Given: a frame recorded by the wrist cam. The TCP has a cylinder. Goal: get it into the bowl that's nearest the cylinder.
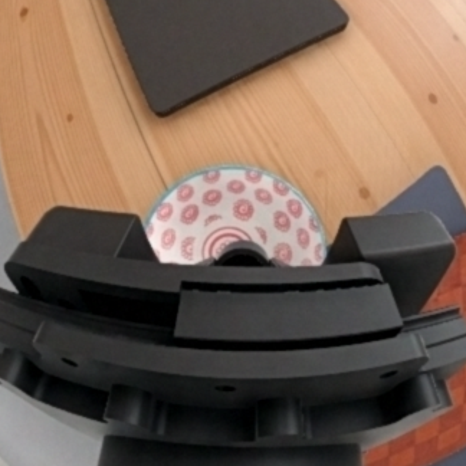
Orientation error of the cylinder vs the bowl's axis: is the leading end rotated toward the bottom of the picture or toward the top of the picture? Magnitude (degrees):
Can't tell exactly from this view: probably between 28° up and 25° down. I'd look again from closer, or from another side.

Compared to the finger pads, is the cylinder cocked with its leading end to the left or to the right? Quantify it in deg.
Hard to tell from this view: probably between 24° left and 21° right. I'd look again from closer, or from another side.

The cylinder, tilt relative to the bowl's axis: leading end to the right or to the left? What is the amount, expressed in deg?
Unclear from this view: somewhere between 16° left and 35° right. A closer look or another angle would help.

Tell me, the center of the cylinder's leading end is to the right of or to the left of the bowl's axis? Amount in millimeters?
right, 7.3 mm

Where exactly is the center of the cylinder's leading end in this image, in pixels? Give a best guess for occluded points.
(243, 264)

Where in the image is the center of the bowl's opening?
(231, 259)

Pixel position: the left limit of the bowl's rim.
(142, 254)

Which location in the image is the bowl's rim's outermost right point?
(322, 256)

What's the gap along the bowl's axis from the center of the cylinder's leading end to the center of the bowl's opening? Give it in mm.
Can't tell exactly from nearly end-on: probably 7 to 28 mm. A look from the side would settle it.

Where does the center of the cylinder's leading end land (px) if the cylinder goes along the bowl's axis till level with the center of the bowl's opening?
(243, 260)
